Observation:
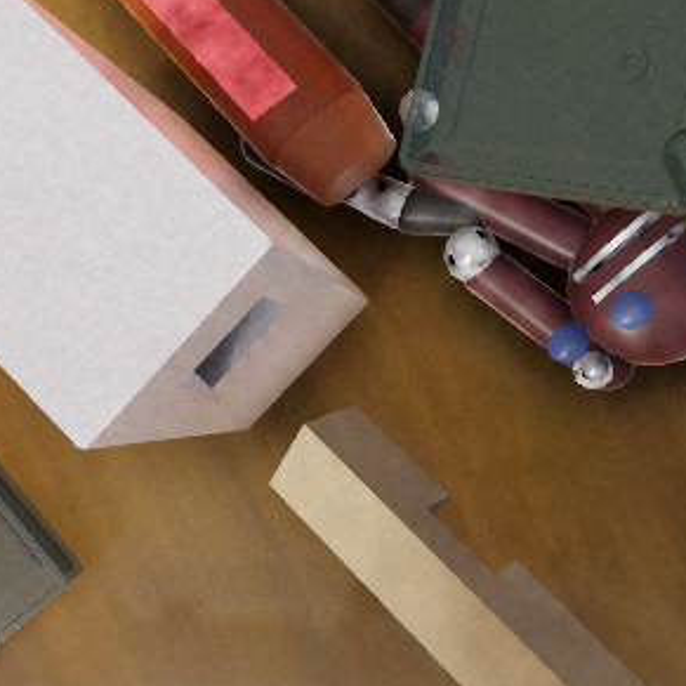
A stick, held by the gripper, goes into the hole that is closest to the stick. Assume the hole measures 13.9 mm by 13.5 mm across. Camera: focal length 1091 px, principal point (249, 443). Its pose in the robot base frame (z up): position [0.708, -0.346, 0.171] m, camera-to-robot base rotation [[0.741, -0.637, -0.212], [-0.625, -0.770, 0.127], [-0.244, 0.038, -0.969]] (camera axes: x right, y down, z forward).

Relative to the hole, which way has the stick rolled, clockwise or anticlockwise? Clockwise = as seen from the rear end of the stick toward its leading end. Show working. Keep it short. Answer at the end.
Across its leading end, its midline runs from (294, 472) to (329, 413)
Matched to the hole, that would run from (284, 474) to (340, 412)
So it's rolled about 29° anticlockwise
Final answer: anticlockwise

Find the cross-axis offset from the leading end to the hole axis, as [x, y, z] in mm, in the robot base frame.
[0.7, 0.1, -6.3]

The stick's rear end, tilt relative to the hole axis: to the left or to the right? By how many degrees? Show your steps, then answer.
Leading end at (311, 443)
30 mm back along its center line: (514, 648)
If it were straight, that would be at (513, 646)
The difference has a component of 0.0 px to the right
At about 9.85 px/mm, that's 0.0 / 9.85 = 0.0 mm
Its rear end leans asin(0.0 / 30) = 0° that way
Final answer: 0 degrees

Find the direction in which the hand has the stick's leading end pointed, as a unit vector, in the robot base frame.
[-0.13, 0.97, -0.22]

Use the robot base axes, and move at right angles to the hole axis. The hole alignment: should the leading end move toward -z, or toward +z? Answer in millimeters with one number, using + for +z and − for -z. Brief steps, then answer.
Move to the right ≈ 1.7 mm, along [0.98, 0.10, -0.15]
Move away from the viewer ≈ 6.1 mm, along [-0.15, -0.01, -0.99]
z: 1.7 × -0.15 + 6.1 × -0.99 = -6.3 mm
Final answer: -6.3

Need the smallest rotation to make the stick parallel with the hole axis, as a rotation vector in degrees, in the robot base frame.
[13, 1, -2]

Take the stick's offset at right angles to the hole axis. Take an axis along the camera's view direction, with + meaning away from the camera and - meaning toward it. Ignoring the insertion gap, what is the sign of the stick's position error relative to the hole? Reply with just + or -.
-

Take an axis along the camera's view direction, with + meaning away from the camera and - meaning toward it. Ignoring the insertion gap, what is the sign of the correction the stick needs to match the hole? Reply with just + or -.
+

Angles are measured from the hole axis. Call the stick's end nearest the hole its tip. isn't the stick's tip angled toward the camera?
no

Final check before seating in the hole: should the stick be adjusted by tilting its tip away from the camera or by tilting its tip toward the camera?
It should be adjusted by tilting its tip 13° toward the camera.

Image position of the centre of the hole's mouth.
(235, 345)

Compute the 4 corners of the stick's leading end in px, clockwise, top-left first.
(304, 423), (354, 404), (318, 462), (268, 483)

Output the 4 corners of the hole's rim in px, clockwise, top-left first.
(261, 296), (288, 306), (211, 389), (177, 388)

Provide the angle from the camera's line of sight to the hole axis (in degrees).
77 degrees

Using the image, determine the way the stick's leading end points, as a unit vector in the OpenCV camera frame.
[-0.65, -0.67, 0.36]

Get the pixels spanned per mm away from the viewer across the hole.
1.9

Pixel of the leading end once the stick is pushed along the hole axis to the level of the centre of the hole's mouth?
(216, 347)

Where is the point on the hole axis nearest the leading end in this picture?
(326, 437)
